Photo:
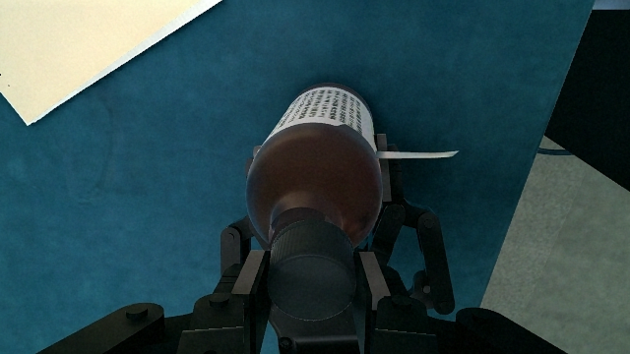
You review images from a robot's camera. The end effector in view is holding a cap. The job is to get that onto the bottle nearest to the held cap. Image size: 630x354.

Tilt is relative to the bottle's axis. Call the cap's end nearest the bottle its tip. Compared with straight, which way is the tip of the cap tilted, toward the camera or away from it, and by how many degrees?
Toward the camera, 6°
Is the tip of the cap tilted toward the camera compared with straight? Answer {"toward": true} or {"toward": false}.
{"toward": true}
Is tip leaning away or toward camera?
toward
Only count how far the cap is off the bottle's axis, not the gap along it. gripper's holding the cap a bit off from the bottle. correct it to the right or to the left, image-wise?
to the left
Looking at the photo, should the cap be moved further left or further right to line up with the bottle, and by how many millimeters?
Further left, 4.3 mm
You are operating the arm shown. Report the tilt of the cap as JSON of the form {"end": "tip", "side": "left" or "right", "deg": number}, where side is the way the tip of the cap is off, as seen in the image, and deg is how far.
{"end": "tip", "side": "left", "deg": 5}
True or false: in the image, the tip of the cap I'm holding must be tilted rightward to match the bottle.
True
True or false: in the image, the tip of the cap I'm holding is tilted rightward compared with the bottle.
False
